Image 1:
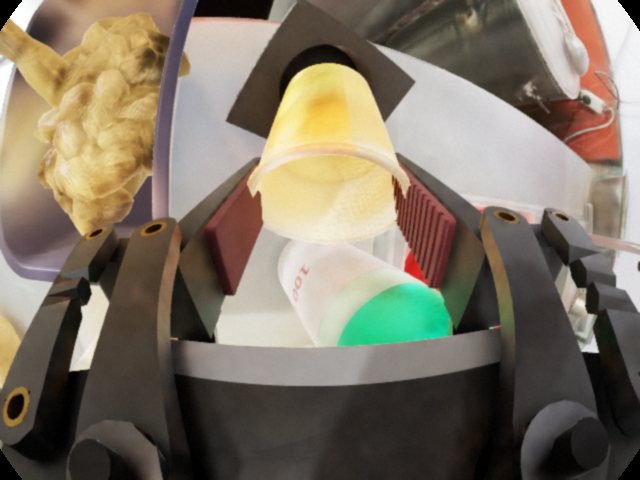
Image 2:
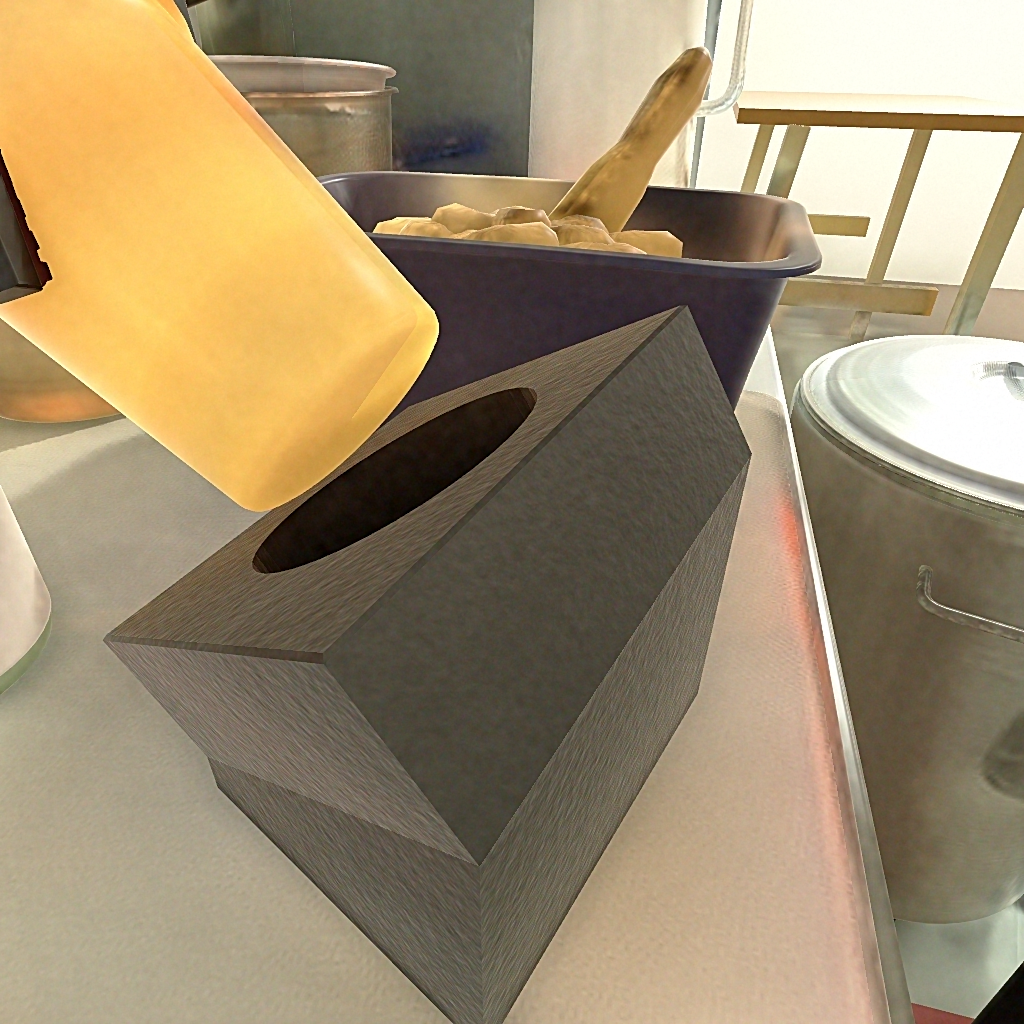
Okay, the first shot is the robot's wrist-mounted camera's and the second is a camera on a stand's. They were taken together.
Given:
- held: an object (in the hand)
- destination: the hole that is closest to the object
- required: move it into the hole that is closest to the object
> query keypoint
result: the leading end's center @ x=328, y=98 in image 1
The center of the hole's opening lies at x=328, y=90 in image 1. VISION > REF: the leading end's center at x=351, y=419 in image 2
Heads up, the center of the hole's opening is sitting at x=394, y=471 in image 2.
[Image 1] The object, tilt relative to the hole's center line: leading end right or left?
Right
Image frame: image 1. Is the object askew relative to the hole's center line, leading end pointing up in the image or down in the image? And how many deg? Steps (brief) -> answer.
Leading end at x=328, y=98
50 mm back along its center line: x=328, y=165
If it were straight, that would be at x=360, y=127
The difference has a component of 41.0 px down in the image
At about 2.31 px/mm, that's 41.0 / 2.31 = 17.7 mm
Its tail end leans asin(17.7 / 50) = 21° that way, so its leading end points up in the image
Answer: Up, 21°
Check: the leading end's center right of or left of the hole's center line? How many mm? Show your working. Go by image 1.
Leading end at x=328, y=98, hole at x=328, y=90
Gap along the axis ≈ 11.0 mm
Pushed straight in, it lands at x=323, y=94
Its miss has a component of 4.2 px left
Scale that way ≈ 1.71 px/mm
Offset = 4.2 / 1.71 = 2.5 mm
Answer: Left, 2.5 mm
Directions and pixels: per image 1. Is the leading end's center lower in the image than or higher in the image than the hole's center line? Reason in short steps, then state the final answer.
Leading end at x=328, y=98, hole at x=328, y=90
Gap along the axis ≈ 11.0 mm
Pushed straight in, it lands at x=323, y=94
Its miss has a component of 4.1 px down in the image
Scale that way ≈ 1.63 px/mm
Offset = 4.1 / 1.63 = 2.5 mm
Answer: Lower
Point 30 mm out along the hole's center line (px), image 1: x=343, y=102
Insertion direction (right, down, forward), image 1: [-0.21, -0.67, 0.71]
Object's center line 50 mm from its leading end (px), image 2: x=135, y=216
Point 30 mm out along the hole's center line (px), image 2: x=292, y=313
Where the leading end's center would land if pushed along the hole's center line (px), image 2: x=385, y=472
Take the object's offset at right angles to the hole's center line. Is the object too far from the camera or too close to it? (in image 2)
Too far from the camera, by 3.3 mm.
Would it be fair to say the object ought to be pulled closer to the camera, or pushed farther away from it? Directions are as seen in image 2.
pulled
